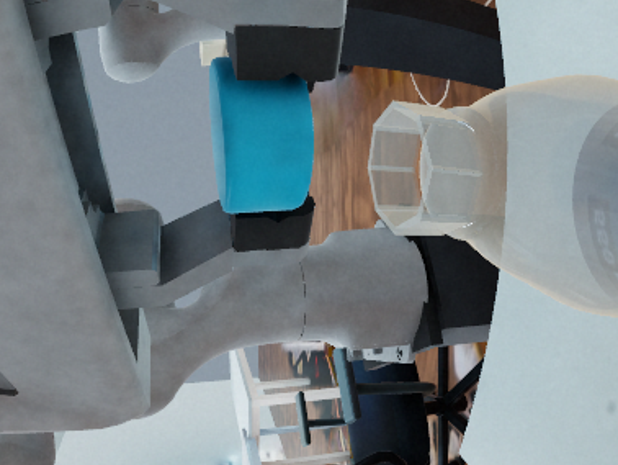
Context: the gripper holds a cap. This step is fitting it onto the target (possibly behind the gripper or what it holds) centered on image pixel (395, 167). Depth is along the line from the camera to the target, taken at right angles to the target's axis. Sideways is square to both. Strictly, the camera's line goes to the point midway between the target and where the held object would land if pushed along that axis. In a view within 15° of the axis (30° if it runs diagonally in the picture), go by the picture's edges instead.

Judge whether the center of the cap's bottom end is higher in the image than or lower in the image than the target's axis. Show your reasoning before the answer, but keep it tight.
Leading end at (292, 132), target at (395, 167)
Gap along the axis ≈ 17.4 mm
Pushed straight on, it lands at (373, 135)
Its miss has a component of 30.5 px up in the image
Scale that way ≈ 4.97 px/mm
Offset = 30.5 / 4.97 = 6.1 mm
=> Higher

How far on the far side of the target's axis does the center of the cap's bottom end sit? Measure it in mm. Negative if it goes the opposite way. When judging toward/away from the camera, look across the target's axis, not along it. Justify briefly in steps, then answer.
Leading end at (292, 132), target at (395, 167)
Gap along the axis ≈ 17.4 mm
Pushed straight on, it lands at (373, 135)
Its miss has a component of 22.4 px away from the camera
Scale that way ≈ 2.26 px/mm
Offset = 22.4 / 2.26 = 9.9 mm
=> 9.9

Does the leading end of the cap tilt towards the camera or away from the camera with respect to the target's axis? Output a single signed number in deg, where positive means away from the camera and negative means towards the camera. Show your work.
If it were straight, the cap would be seen about 75° from end-on
It's seen about 76° from end-on
Its rear end leans 76 - 75 = 1° away from the camera, so its leading end points towards the camera
=> -1

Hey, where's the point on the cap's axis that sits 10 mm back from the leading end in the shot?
(242, 134)

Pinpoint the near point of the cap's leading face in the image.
(316, 129)

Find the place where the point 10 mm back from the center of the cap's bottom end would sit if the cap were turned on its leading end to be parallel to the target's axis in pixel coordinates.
(242, 133)

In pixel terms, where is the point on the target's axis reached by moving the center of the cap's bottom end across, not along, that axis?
(308, 164)
